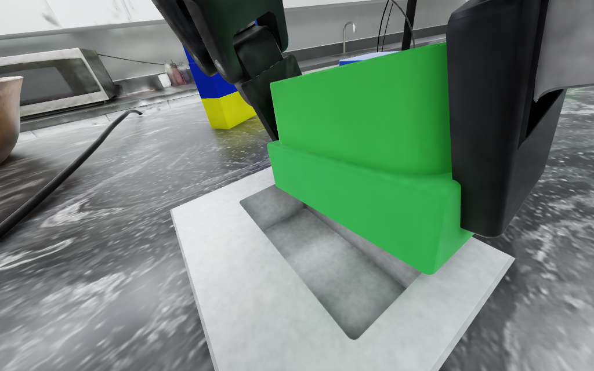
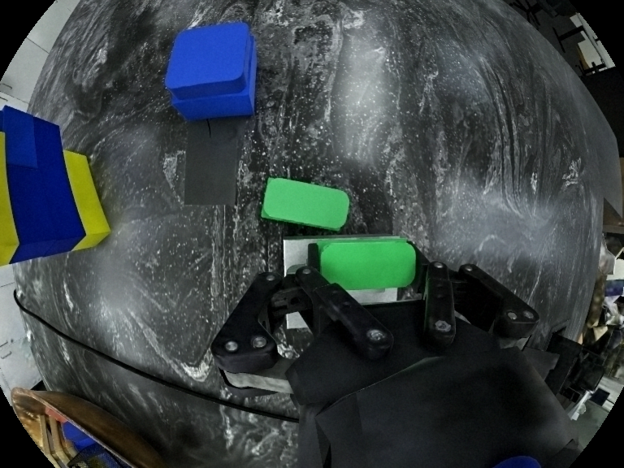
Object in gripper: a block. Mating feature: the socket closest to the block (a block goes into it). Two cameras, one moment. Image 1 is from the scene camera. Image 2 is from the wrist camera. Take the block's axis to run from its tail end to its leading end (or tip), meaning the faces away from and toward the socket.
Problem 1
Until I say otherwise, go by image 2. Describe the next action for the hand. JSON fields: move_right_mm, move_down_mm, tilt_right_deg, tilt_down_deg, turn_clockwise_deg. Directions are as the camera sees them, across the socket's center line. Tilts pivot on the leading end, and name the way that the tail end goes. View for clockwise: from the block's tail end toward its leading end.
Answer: {"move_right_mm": -5.6, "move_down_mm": 14.4, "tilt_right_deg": 8, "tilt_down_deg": 5, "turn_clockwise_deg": 0}
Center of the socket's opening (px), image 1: (315, 222)
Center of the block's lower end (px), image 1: (357, 196)
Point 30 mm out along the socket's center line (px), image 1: (307, 143)
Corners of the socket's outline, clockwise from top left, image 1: (238, 201), (300, 172), (437, 256), (353, 343)
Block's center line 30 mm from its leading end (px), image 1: (355, 102)
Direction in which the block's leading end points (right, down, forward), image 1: [0.14, 0.90, 0.41]
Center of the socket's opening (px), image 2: (348, 276)
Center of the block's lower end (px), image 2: (358, 259)
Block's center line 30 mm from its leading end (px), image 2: (367, 264)
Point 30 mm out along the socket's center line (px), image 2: (361, 287)
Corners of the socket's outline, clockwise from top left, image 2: (307, 257), (386, 253), (385, 292), (308, 298)
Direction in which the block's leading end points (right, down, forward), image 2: [0.02, 0.00, 1.00]
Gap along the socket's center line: 7.3 mm
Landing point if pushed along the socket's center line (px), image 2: (356, 258)
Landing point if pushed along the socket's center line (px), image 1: (357, 212)
